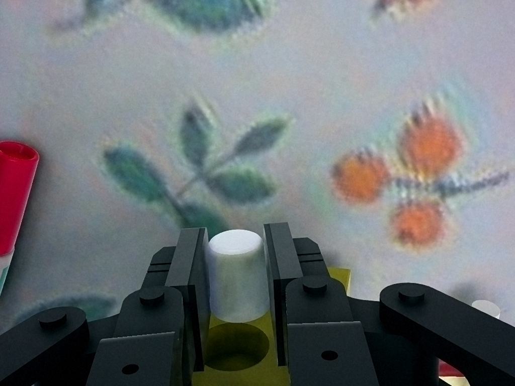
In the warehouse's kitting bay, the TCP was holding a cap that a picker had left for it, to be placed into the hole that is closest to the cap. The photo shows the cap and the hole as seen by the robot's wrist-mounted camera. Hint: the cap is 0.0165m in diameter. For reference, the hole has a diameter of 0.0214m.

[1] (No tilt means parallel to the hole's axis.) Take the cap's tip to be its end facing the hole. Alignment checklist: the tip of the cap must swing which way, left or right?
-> left
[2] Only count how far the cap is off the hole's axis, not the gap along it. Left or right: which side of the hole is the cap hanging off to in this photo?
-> right
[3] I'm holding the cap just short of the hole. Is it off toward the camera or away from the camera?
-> It's off toward the camera.
